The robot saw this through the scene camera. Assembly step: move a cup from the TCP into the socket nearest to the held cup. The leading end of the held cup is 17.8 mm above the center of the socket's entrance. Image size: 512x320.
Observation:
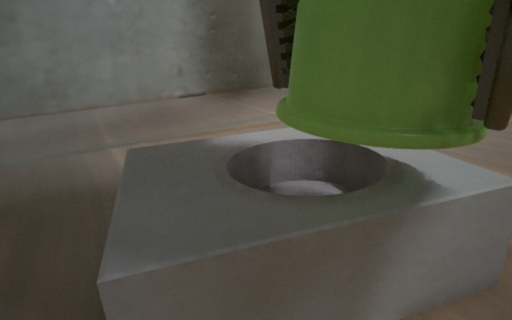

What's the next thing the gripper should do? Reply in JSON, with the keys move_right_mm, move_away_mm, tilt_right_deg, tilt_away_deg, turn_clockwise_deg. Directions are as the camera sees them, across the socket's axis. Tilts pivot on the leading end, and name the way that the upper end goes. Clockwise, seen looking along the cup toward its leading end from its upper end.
{"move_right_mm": -18.6, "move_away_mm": 14.8, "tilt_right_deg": -4, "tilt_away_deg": 1, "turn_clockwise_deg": 0}
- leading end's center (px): (371, 118)
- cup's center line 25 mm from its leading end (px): (387, 13)
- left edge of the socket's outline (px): (230, 158)
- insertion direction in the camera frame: [0.05, 0.94, 0.34]
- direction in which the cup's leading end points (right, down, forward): [-0.02, 0.93, 0.36]
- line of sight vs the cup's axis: 77 degrees
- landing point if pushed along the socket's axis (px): (366, 180)
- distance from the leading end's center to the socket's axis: 23.8 mm
